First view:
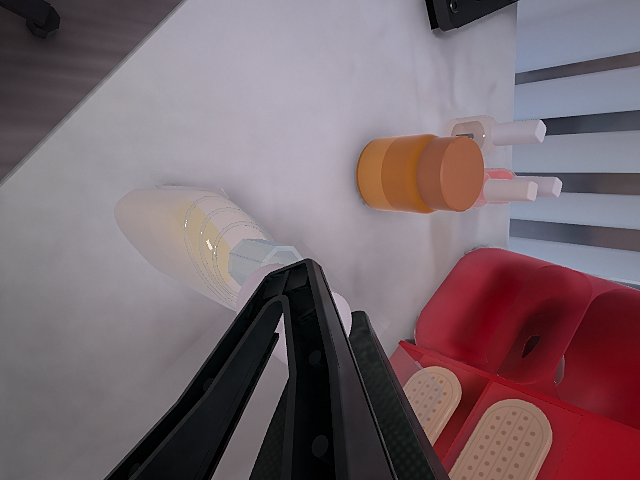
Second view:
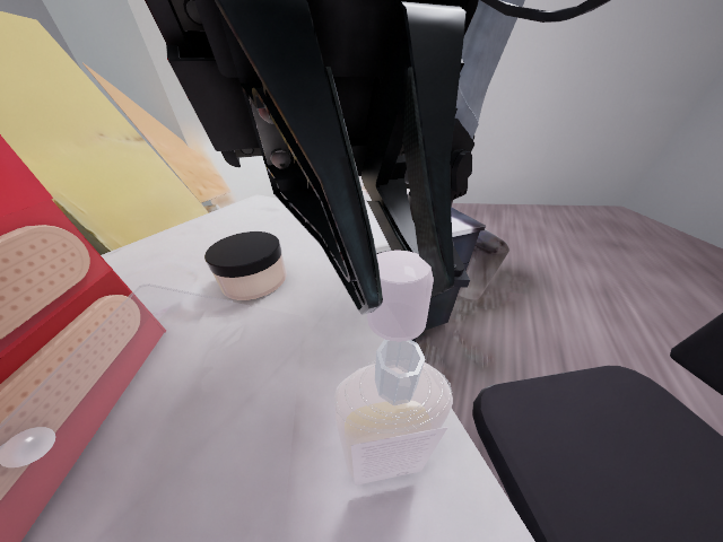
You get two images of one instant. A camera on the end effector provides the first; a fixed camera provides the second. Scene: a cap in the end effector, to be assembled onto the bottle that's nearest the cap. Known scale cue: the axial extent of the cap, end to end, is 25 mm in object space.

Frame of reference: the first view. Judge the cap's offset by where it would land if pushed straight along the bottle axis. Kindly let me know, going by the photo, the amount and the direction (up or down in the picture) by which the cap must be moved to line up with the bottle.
Up, 9 mm
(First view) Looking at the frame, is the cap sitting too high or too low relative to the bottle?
Too low
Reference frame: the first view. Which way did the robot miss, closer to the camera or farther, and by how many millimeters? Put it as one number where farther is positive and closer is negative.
-6 mm
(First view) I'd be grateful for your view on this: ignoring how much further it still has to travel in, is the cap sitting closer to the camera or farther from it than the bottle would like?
closer
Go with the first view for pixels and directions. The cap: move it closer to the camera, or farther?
Farther
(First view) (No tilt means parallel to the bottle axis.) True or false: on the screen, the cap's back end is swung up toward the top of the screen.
False
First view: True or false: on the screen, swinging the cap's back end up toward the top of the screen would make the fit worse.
False
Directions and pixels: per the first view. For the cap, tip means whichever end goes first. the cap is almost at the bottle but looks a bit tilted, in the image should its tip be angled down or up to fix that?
its tip should be angled down.
